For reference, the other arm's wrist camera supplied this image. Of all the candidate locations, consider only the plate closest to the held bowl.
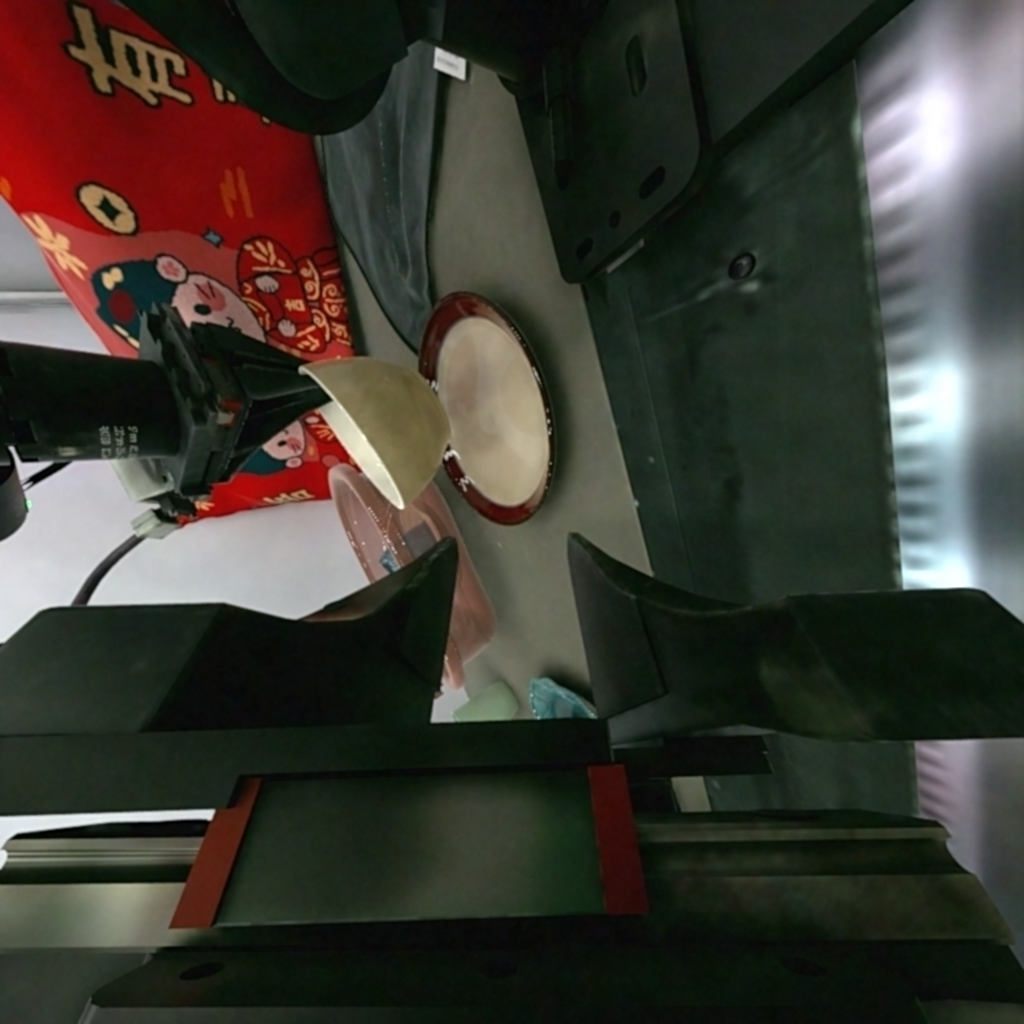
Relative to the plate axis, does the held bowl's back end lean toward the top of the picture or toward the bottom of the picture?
Down

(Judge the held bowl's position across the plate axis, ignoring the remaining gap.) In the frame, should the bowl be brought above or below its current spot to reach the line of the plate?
Below

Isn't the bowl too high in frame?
Yes

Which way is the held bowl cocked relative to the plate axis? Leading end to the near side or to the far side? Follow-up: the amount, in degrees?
Near side, 3 deg

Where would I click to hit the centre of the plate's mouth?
[472, 425]

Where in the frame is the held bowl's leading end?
[424, 406]

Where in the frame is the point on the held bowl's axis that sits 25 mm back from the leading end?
[399, 420]

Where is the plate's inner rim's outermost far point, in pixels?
[430, 432]

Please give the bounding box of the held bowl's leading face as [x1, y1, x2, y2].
[398, 363, 451, 443]

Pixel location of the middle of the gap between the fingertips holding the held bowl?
[341, 390]

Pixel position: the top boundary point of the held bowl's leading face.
[400, 364]

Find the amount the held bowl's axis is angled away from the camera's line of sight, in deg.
70 deg

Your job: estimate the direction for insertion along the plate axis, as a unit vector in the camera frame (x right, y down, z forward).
[0.77, -0.37, 0.52]

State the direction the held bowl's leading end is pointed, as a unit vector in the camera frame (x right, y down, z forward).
[0.72, -0.59, 0.38]

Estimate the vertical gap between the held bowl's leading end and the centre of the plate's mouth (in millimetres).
38.7 mm

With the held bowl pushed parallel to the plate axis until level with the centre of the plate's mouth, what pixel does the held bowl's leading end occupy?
[463, 397]
